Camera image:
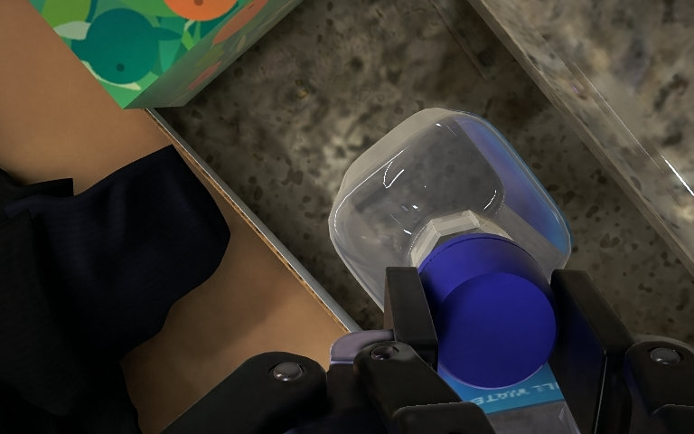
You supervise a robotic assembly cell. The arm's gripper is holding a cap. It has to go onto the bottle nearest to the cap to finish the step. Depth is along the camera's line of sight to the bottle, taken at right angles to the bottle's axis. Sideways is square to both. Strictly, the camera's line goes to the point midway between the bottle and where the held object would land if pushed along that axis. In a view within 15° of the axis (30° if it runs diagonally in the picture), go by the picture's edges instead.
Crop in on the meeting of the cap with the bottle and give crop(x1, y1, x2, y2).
crop(340, 130, 620, 410)
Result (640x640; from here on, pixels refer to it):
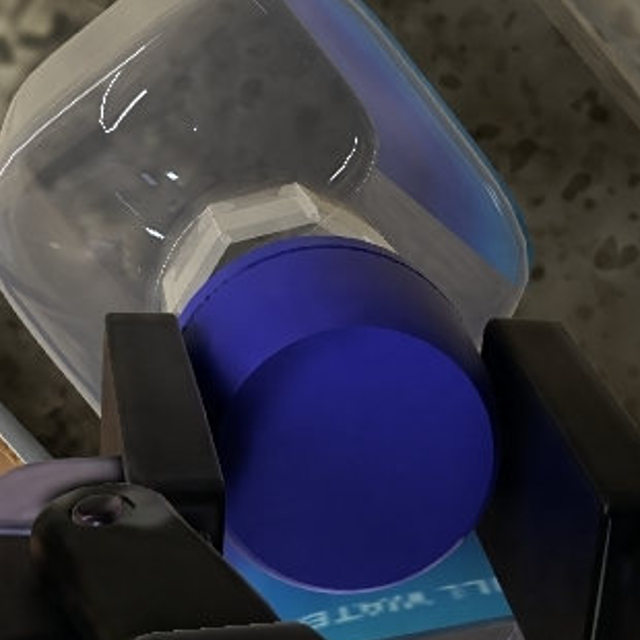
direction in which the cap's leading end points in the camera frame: [0.00, -0.22, 0.98]
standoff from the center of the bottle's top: 0.35 cm

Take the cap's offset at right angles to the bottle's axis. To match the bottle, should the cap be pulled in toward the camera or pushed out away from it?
Pulled in

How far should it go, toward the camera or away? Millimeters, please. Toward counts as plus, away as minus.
+4.5 mm
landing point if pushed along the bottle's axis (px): (309, 375)

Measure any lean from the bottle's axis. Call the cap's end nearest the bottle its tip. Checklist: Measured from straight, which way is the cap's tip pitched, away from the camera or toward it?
The tip is pitched 4° toward the camera.
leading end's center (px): (313, 384)
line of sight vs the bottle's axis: 15 deg
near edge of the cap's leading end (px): (245, 249)
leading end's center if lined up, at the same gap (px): (301, 341)
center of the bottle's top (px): (297, 333)
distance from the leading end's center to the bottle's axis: 0.46 cm
